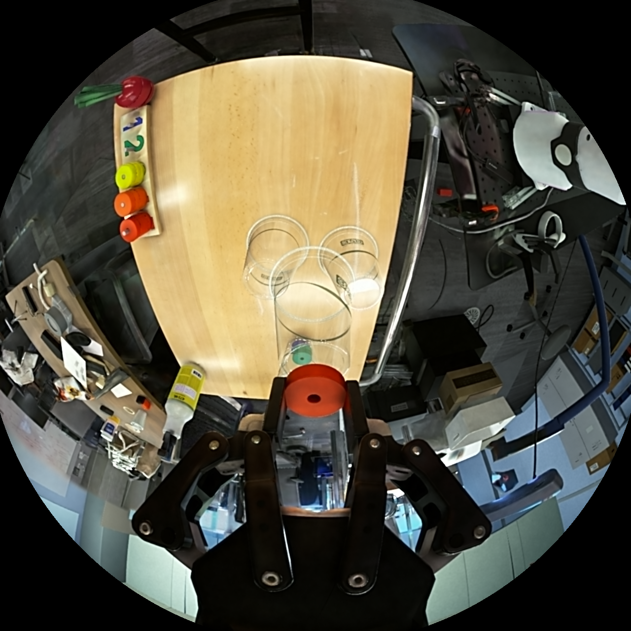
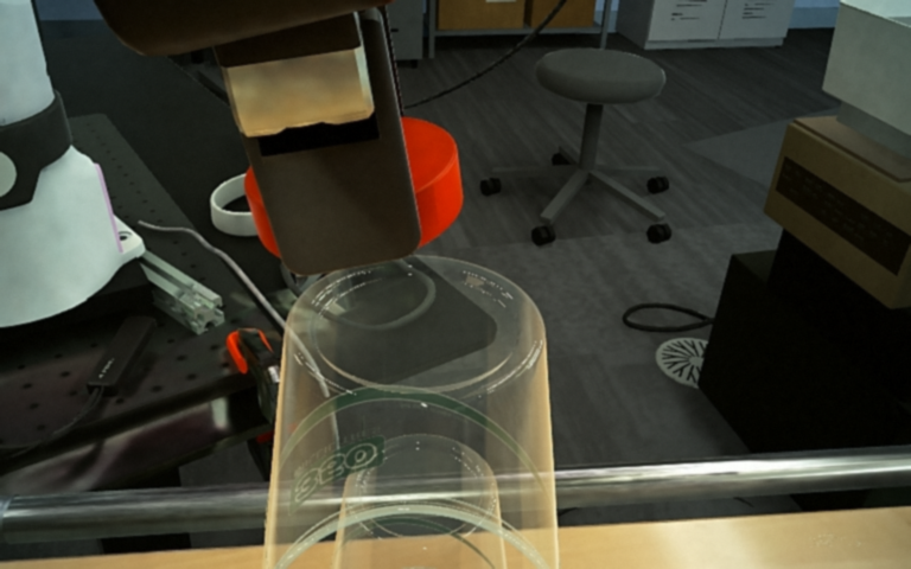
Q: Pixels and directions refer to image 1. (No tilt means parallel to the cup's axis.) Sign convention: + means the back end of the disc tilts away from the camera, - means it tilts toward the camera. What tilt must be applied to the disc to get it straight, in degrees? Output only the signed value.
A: +9

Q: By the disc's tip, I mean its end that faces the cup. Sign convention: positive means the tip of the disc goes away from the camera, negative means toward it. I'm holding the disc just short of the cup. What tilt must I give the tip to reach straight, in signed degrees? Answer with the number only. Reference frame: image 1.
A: -9

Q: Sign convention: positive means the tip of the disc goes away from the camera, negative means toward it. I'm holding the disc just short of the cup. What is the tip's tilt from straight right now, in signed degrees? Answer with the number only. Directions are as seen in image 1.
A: 9

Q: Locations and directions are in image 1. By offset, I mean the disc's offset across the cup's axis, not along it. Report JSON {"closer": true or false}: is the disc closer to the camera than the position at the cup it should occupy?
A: {"closer": true}

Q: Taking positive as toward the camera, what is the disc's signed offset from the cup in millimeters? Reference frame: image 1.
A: +10 mm

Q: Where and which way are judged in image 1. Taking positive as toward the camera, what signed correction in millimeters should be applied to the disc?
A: -10 mm
